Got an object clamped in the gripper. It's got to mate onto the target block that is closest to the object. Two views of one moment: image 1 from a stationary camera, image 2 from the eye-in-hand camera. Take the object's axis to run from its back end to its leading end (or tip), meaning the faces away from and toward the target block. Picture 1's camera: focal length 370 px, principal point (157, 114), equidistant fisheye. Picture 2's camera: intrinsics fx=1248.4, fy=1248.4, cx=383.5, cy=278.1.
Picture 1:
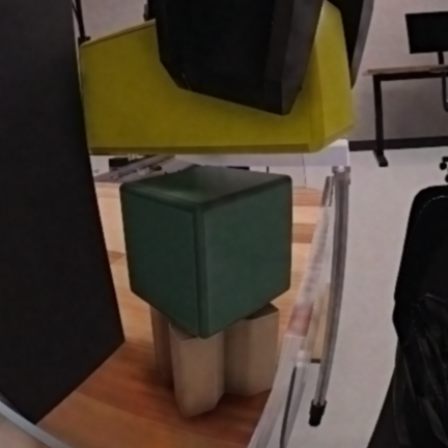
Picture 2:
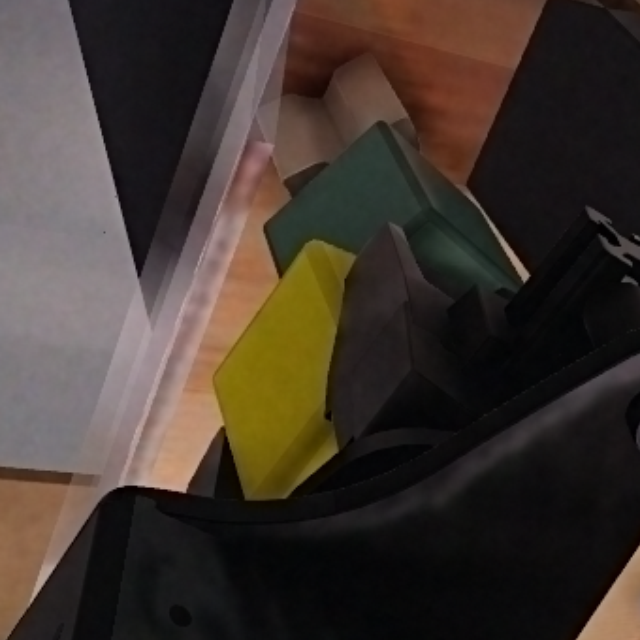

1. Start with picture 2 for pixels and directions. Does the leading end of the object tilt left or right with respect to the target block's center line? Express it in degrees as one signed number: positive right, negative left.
-1

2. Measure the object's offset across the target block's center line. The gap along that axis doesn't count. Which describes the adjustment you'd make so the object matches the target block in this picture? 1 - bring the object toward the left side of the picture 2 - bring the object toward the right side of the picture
2

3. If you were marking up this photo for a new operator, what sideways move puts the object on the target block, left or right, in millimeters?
Right, 3.8 mm

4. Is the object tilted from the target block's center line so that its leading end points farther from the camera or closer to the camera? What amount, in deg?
closer, 1°

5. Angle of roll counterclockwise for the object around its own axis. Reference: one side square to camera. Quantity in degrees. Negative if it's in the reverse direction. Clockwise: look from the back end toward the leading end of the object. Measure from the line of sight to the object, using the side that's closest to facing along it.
35

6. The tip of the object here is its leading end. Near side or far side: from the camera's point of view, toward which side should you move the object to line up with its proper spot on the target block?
Near side

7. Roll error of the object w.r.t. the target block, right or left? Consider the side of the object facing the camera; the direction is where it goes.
left
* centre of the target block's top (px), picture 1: (203, 179)
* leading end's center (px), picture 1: (213, 145)
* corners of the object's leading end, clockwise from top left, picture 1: (85, 154), (157, 140), (355, 132), (322, 154)
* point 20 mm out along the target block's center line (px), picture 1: (197, 91)
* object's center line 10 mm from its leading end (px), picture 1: (209, 102)
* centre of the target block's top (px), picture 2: (419, 317)
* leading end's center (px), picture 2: (415, 363)
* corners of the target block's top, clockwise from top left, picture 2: (292, 330), (432, 208), (540, 305), (408, 414)
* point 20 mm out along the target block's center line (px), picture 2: (458, 398)
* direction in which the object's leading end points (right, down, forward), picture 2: [-0.29, -0.59, 0.75]
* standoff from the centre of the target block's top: 7.2 mm
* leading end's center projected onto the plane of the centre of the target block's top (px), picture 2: (402, 335)
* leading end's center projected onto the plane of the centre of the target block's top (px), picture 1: (215, 175)

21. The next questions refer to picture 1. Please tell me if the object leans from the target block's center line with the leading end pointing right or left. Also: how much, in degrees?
right, 1°

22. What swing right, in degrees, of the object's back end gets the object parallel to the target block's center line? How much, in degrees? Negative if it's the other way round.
1
